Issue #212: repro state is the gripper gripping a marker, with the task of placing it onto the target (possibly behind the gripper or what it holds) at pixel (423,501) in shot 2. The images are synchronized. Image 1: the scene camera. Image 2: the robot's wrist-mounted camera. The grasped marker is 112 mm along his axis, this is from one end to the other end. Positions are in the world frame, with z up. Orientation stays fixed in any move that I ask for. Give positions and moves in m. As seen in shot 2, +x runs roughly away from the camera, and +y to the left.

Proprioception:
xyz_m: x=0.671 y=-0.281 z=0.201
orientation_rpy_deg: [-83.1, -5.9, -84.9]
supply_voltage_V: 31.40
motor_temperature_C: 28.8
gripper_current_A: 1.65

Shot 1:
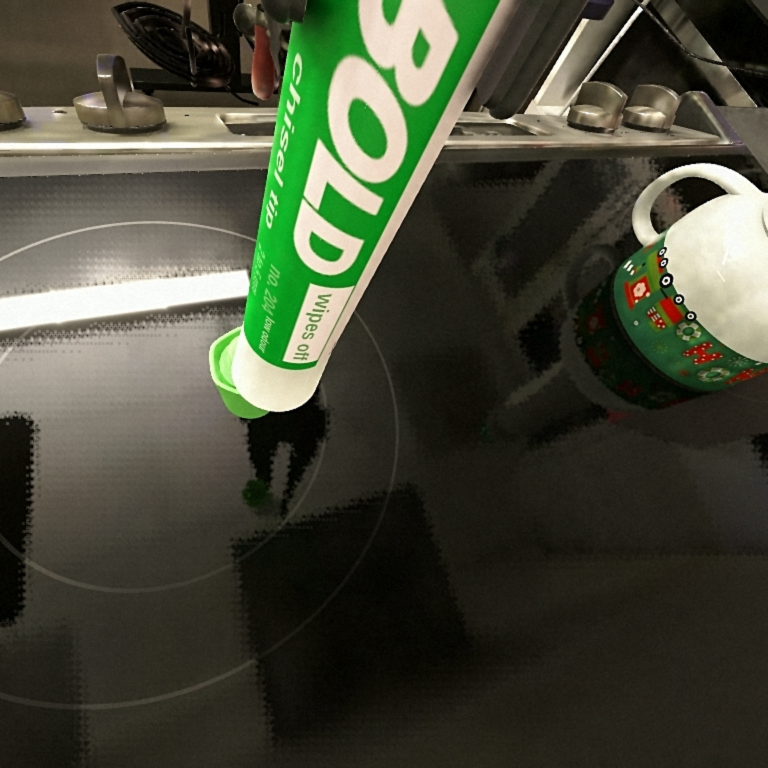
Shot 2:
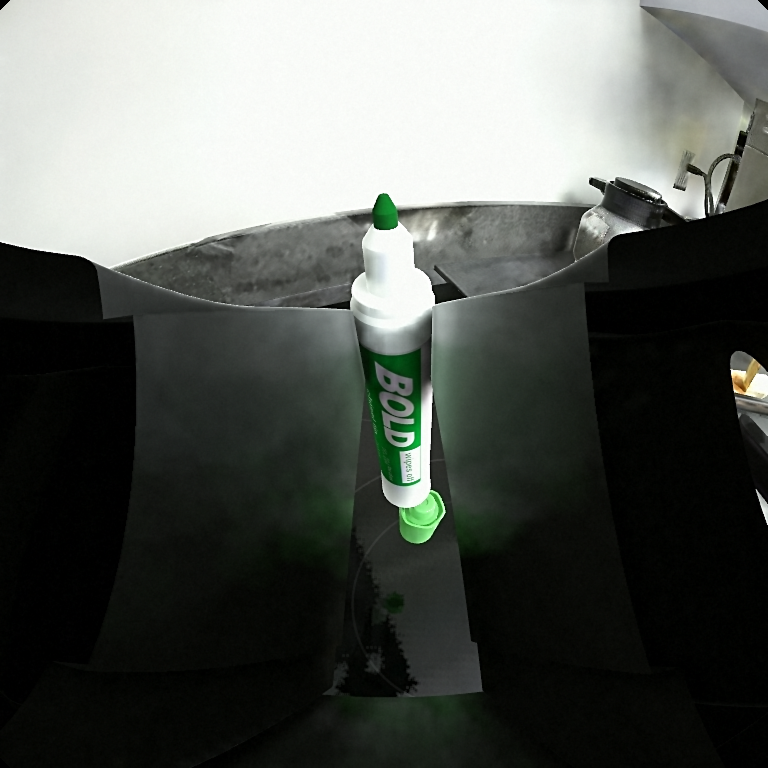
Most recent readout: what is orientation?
[-83.1, -5.9, -84.9]
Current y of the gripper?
-0.281 m
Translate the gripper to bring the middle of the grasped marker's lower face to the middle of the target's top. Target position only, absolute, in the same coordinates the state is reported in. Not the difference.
x=0.666 y=-0.288 z=0.198
